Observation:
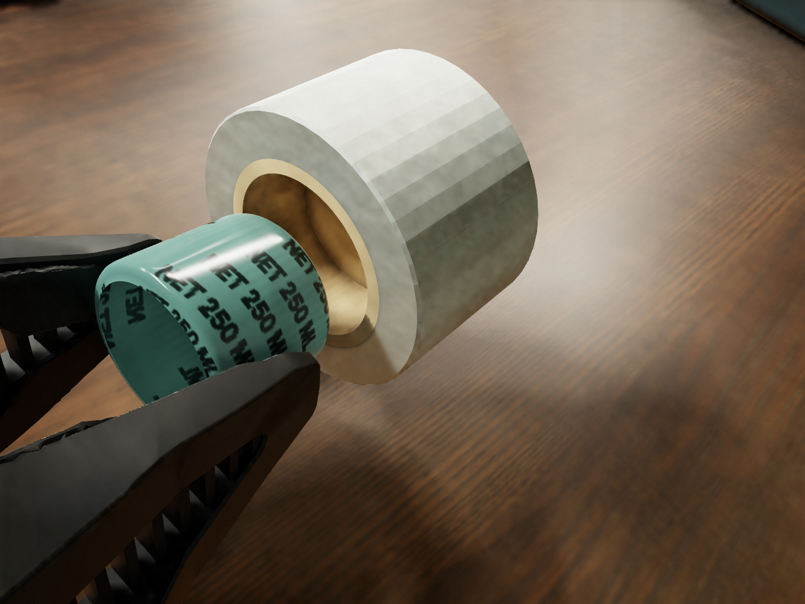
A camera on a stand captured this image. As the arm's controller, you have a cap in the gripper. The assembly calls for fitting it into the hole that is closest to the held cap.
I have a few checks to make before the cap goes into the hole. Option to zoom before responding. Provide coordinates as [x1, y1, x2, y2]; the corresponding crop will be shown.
[70, 90, 390, 410]
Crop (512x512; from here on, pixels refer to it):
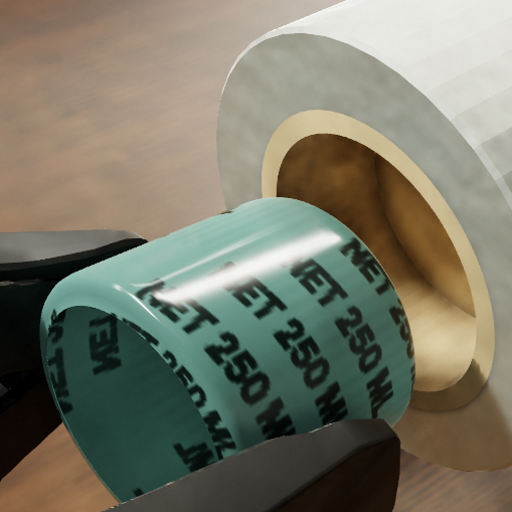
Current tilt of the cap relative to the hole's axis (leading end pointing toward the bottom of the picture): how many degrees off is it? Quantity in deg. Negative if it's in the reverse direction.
1
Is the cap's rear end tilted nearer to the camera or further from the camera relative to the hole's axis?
nearer
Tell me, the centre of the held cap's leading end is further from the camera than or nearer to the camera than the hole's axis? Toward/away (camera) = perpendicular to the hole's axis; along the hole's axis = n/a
further
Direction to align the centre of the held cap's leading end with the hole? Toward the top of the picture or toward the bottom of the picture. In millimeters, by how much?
up, 1.9 mm
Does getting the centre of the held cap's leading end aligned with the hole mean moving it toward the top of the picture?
yes
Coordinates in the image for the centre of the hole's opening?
[371, 268]
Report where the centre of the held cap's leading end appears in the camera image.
[325, 314]
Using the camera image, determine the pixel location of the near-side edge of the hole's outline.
[442, 223]
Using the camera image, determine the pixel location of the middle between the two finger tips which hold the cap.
[265, 367]
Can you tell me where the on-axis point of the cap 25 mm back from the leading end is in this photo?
[158, 411]
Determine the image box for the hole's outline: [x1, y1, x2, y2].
[276, 133, 476, 391]
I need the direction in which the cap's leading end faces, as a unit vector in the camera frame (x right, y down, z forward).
[0.58, -0.43, 0.69]
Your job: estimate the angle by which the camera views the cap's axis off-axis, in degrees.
54°
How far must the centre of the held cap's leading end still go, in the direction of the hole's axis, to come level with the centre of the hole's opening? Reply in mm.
6.5 mm
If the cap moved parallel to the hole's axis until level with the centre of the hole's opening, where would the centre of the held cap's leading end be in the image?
[364, 290]
